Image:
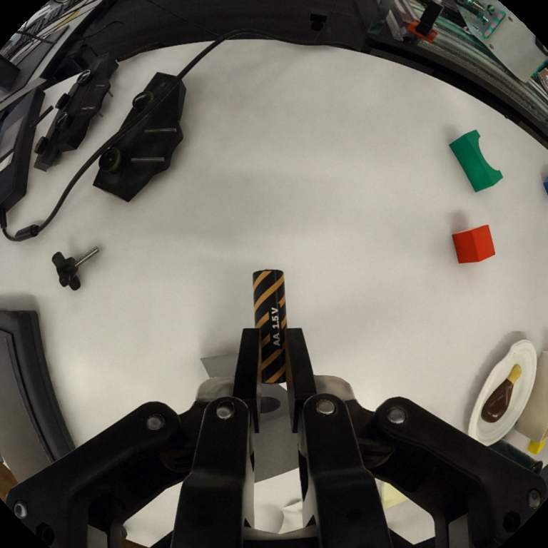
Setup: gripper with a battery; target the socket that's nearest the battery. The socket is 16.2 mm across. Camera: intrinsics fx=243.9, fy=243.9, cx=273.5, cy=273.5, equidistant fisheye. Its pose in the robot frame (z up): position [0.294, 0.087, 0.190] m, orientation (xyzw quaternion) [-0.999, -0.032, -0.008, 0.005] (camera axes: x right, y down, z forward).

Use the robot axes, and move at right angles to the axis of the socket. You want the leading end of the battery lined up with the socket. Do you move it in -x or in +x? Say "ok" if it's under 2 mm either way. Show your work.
Move right ≈ -5.7 mm, along [0.99, 0.13, -0.04]
Move away from the camera ≈ 2.5 mm, along [-0.04, -0.01, -1.00]
x: -5.7 × 0.99 + 2.5 × -0.04 = -5.7 mm
Answer: -x
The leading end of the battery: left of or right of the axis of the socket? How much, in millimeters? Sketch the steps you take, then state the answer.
Leading end at (274, 380), socket at (263, 404)
Gap along the axis ≈ 13.5 mm
Pushed straight in, it lands at (275, 406)
Its miss has a component of 12.4 px right
Scale that way ≈ 2.17 px/mm
Offset = 12.4 / 2.17 = 5.7 mm
Answer: 5.7 mm right
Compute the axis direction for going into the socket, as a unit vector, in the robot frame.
[0.13, -0.99, 0.00]
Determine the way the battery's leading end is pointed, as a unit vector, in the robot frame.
[0.12, -0.98, 0.18]
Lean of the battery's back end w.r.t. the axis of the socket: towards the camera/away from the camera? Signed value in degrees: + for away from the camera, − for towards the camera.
11
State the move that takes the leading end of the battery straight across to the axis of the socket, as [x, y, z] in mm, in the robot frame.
[-5.8, -0.7, -2.3]
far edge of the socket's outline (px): (263, 396)
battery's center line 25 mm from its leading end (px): (270, 325)
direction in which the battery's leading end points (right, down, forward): [0.06, 0.98, -0.19]
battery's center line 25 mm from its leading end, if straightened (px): (270, 326)
